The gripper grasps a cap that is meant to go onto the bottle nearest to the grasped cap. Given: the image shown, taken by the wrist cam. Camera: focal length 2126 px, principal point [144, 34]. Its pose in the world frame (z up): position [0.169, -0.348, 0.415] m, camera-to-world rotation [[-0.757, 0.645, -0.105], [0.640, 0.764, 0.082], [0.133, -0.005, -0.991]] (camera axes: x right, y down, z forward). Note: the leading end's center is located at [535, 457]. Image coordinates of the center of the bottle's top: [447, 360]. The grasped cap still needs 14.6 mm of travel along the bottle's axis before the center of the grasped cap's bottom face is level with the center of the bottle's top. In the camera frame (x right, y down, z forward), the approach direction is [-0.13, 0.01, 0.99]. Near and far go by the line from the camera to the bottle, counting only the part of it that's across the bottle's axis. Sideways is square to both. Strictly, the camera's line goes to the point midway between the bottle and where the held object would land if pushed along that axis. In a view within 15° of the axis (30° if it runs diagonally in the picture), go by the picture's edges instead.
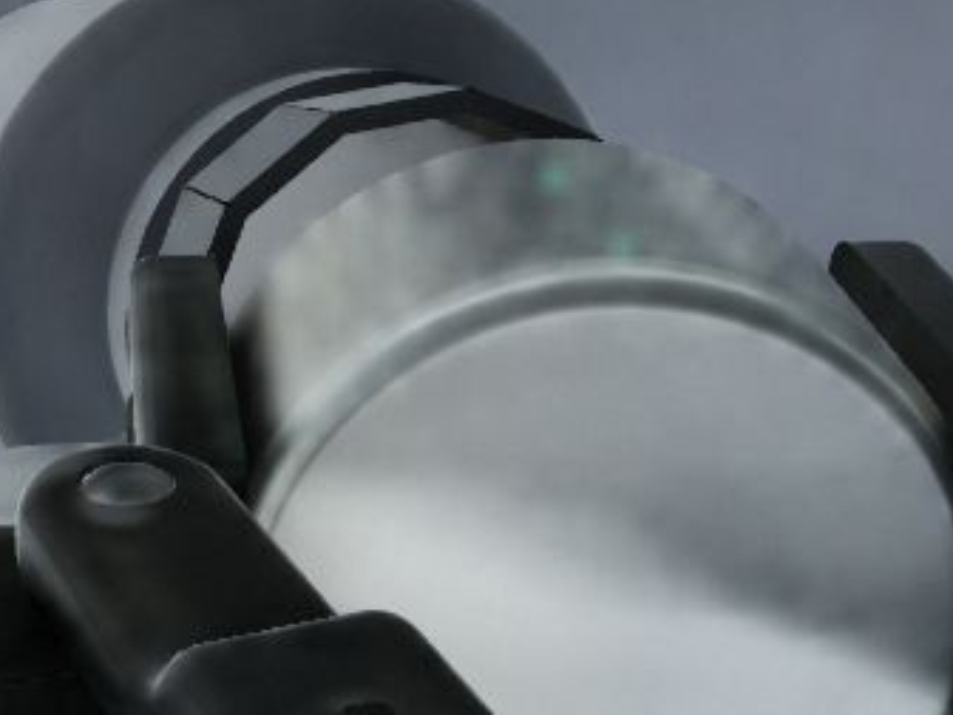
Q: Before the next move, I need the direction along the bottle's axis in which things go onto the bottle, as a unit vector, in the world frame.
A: [0.00, 0.00, -1.00]
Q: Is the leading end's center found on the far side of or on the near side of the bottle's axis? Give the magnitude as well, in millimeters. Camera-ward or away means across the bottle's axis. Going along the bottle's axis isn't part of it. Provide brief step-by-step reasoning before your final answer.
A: Leading end at [535, 457], bottle at [447, 360]
Gap along the axis ≈ 14.6 mm
Pushed straight on, it lands at [478, 422]
Its miss has a component of 57.2 px to the far side
Scale that way ≈ 12.03 px/mm
Offset = 57.2 / 12.03 = 4.8 mm
Answer: Far side, 4.8 mm
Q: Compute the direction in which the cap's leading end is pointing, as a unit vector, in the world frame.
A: [-0.28, -0.13, -0.95]
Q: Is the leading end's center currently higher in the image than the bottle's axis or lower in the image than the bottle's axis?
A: Lower
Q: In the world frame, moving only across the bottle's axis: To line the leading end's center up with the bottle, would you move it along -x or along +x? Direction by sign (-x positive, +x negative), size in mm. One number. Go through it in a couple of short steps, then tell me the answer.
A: Move toward the bottom of the picture ≈ -3.1 mm, along [0.94, 0.34, 0.00]
Move to the far side ≈ -4.8 mm, along [-0.34, 0.94, 0.00]
x: -3.1 × 0.94 + -4.8 × -0.34 = -1.3 mm
Answer: 1.3
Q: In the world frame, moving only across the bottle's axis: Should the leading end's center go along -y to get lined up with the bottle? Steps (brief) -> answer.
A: Move toward the bottom of the picture ≈ -3.1 mm, along [0.94, 0.34, 0.00]
Move to the far side ≈ -4.8 mm, along [-0.34, 0.94, 0.00]
y: -3.1 × 0.34 + -4.8 × 0.94 = -5.6 mm
Answer: Yes
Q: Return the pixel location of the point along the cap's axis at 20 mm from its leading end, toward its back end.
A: [588, 600]
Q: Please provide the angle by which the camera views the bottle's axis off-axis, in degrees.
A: 18 degrees
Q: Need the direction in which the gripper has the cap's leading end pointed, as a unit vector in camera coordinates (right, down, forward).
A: [0.00, -0.27, 0.96]
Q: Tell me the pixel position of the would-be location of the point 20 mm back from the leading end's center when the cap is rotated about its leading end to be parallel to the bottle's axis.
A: [633, 516]
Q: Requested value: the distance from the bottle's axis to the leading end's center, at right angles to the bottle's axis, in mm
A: 5.7 mm
